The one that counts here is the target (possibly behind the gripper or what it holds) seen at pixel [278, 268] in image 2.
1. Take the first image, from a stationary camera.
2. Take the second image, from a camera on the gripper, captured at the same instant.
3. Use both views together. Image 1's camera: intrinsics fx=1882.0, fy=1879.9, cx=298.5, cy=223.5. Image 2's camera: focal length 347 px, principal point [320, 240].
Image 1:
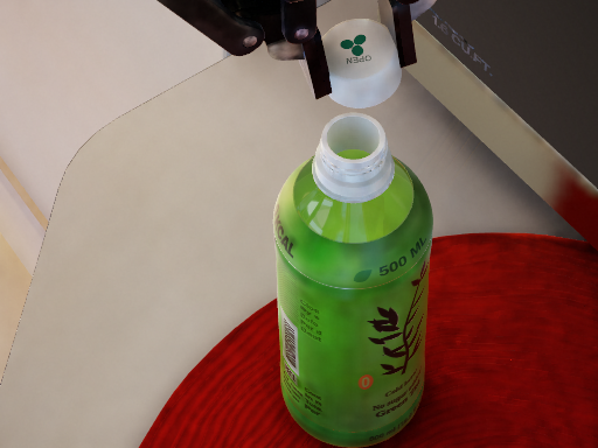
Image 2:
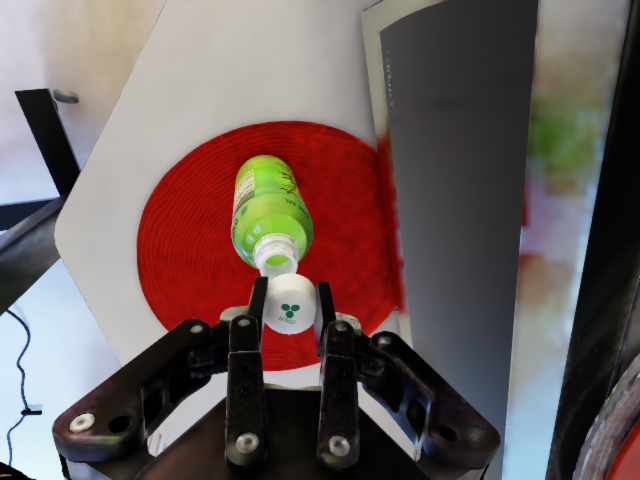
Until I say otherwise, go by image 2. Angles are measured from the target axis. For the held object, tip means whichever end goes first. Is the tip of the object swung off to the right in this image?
Yes.
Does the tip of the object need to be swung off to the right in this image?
No.
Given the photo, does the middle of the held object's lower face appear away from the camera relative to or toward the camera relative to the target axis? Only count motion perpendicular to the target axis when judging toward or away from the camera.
toward
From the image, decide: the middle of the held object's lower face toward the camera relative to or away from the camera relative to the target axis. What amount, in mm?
toward, 1.0 mm
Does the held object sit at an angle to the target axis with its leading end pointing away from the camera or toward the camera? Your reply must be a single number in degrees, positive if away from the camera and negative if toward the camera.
2
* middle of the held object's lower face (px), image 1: [362, 76]
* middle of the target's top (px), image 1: [353, 137]
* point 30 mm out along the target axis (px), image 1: [353, 89]
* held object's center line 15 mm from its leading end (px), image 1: [357, 52]
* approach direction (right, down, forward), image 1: [0.02, 0.56, 0.83]
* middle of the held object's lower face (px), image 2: [290, 294]
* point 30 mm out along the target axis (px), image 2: [282, 294]
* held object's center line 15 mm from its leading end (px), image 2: [290, 310]
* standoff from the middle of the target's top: 33.7 mm
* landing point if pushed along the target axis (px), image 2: [284, 266]
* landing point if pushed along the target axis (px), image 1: [361, 130]
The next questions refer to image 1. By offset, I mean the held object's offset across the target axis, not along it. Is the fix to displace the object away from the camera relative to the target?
No
